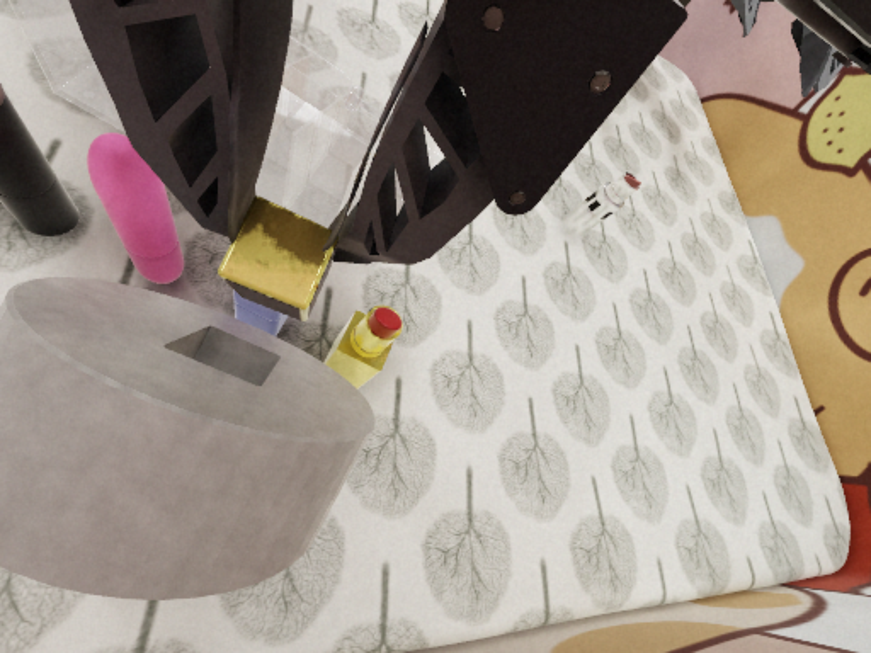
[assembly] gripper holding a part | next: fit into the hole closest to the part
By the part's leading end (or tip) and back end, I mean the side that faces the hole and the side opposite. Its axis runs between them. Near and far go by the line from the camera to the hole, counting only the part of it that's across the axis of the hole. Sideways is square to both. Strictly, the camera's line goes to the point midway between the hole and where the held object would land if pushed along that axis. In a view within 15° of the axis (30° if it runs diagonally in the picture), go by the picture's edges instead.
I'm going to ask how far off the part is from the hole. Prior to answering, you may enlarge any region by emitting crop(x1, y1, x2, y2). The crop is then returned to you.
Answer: crop(110, 180, 390, 460)
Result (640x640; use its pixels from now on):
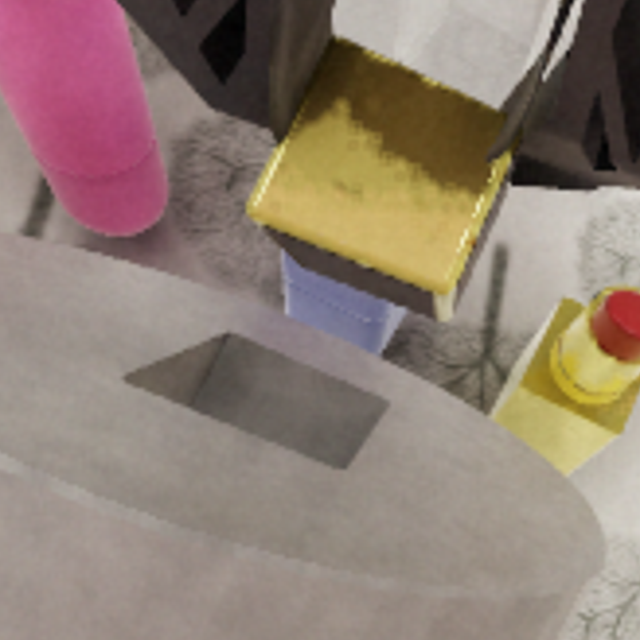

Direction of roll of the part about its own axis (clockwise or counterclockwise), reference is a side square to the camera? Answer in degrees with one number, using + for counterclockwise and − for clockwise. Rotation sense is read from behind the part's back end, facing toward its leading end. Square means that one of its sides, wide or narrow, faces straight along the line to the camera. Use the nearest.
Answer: -7.2

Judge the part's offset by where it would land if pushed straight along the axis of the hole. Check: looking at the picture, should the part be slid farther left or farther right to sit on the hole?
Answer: Farther left

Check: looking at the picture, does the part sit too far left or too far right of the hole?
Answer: Too far right

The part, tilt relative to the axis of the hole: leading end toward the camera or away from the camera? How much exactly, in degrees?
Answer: 13.2 degrees toward

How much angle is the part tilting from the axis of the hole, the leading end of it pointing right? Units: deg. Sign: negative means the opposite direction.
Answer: 2.3

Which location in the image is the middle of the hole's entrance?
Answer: [279, 392]

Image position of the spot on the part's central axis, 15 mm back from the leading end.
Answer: [413, 168]

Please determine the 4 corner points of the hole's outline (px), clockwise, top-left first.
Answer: [116, 378], [229, 330], [391, 402], [344, 472]

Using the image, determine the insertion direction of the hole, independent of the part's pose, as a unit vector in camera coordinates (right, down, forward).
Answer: [-0.46, 0.89, 0.01]

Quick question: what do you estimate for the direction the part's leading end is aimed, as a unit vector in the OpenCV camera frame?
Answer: [-0.34, 0.92, -0.19]

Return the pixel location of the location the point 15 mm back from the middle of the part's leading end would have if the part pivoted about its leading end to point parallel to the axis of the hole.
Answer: [420, 168]

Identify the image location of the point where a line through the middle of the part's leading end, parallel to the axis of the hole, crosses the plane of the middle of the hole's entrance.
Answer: [298, 400]
